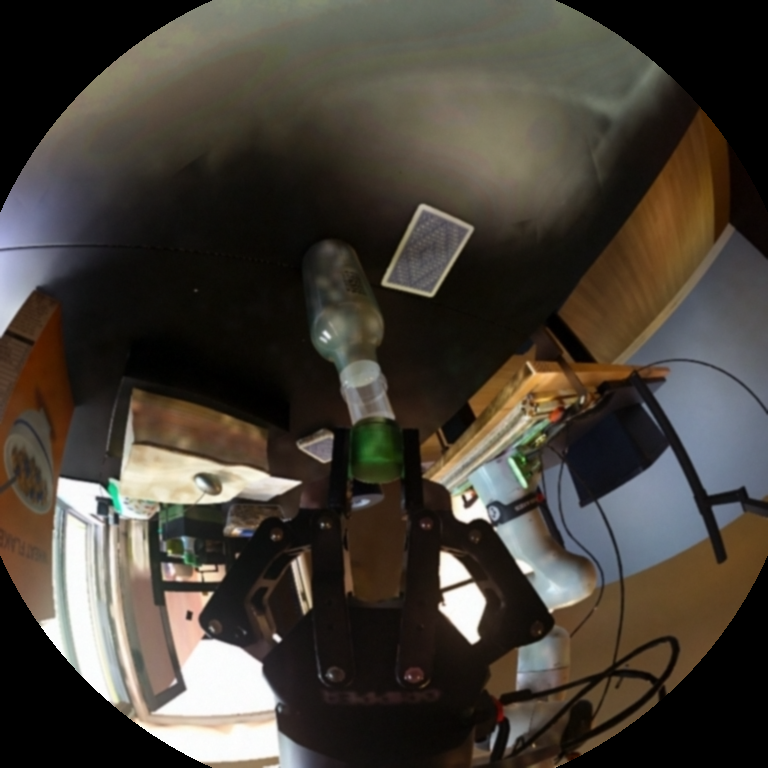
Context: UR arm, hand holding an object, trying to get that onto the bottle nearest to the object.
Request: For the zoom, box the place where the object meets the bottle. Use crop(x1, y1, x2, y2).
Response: crop(320, 380, 430, 490)
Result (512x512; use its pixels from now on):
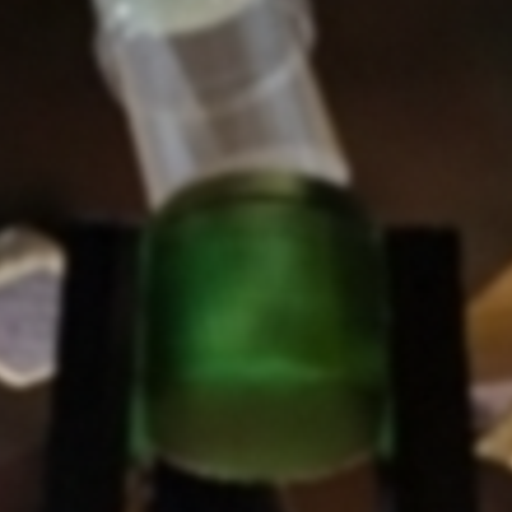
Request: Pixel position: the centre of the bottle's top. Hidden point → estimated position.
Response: (253, 201)
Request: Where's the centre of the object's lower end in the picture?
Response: (266, 240)
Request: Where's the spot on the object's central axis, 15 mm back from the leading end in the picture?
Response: (263, 364)
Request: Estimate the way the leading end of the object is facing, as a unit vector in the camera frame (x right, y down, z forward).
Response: [0.00, -0.71, 0.70]
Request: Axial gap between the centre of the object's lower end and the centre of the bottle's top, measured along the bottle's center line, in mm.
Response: 4 mm
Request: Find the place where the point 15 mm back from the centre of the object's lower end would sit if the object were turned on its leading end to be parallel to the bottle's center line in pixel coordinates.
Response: (305, 368)
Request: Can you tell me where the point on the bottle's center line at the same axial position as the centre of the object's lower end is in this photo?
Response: (262, 232)
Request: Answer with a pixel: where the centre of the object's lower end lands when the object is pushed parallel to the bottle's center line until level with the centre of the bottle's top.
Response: (257, 210)
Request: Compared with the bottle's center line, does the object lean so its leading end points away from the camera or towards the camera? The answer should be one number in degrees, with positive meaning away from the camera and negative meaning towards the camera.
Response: +10
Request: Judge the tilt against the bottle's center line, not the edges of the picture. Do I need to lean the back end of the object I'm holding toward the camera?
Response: No.
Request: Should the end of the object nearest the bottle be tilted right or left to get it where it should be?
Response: left
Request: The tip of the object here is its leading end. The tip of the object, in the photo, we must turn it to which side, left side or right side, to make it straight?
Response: left
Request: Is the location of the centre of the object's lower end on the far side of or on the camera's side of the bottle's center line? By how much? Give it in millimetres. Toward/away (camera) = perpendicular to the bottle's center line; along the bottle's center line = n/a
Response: 2 mm to the far side
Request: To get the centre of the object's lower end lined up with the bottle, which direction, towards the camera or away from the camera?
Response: towards
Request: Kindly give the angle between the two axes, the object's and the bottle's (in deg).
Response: 18
